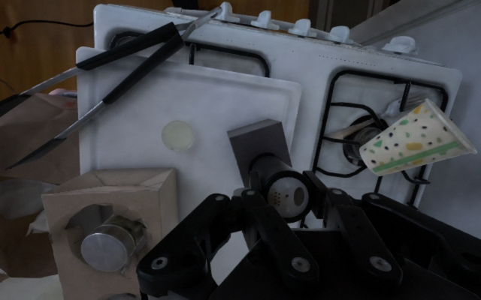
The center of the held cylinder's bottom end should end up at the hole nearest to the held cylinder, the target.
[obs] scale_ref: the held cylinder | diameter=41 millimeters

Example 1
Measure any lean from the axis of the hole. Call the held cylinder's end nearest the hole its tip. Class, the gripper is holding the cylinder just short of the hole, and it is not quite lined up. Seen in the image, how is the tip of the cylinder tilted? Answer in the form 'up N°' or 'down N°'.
down 9°
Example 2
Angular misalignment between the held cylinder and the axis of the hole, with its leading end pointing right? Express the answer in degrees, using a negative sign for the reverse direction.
7
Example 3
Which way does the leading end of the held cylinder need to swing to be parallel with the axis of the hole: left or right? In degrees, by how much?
left, 7°
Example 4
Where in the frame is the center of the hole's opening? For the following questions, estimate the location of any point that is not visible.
(266, 170)
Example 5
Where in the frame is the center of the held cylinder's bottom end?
(268, 173)
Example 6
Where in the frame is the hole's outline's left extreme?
(248, 171)
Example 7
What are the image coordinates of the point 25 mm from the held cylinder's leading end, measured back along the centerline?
(271, 177)
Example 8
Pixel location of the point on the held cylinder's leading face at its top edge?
(268, 155)
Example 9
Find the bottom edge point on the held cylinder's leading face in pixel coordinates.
(268, 190)
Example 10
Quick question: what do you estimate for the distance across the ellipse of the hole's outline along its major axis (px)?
37 px
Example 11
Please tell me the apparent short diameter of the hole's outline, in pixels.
34 px
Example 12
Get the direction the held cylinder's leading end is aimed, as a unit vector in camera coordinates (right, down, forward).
[0.01, -0.07, 1.00]
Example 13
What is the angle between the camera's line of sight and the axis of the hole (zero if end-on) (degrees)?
24°
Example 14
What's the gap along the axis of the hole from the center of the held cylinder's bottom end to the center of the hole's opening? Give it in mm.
Hard to tell at this size: probably 0 to 19 mm. A closer look would help.
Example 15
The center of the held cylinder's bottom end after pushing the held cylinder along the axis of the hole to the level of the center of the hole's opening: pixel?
(267, 172)
